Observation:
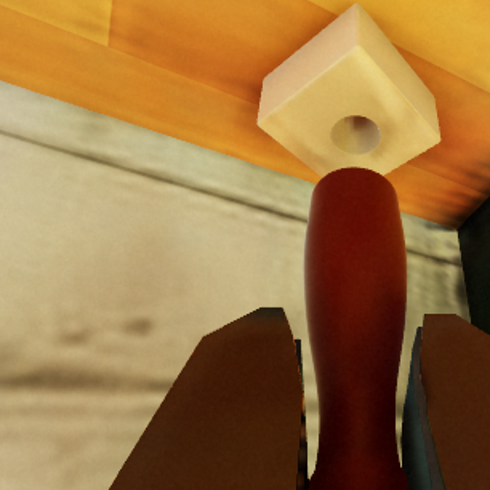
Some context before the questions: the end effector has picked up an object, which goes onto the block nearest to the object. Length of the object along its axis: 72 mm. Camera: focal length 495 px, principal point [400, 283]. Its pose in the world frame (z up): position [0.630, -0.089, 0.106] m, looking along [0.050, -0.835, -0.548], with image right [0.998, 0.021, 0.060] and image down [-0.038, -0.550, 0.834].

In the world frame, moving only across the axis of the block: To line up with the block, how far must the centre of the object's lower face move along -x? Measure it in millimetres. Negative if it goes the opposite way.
0.5

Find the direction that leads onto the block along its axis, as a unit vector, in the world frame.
[0.00, 0.00, -1.00]

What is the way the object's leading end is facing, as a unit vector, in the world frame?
[0.00, -0.10, -0.99]

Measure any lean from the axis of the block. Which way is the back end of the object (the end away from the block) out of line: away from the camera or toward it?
Toward it

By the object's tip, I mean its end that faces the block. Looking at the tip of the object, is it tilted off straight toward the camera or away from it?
Away

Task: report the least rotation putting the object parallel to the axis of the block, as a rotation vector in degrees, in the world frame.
[6, 0, 0]

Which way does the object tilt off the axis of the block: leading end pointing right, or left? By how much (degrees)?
0 degrees

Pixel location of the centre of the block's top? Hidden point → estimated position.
[351, 133]

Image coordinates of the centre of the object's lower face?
[354, 200]

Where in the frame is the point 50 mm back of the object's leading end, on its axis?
[357, 446]

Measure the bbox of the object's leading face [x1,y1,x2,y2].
[310, 165, 397, 231]

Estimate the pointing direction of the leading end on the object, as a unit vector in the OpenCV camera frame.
[-0.07, -0.77, 0.63]

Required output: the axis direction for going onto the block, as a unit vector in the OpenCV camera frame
[-0.06, -0.83, 0.55]

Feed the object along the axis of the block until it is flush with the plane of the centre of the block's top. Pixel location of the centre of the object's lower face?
[353, 132]
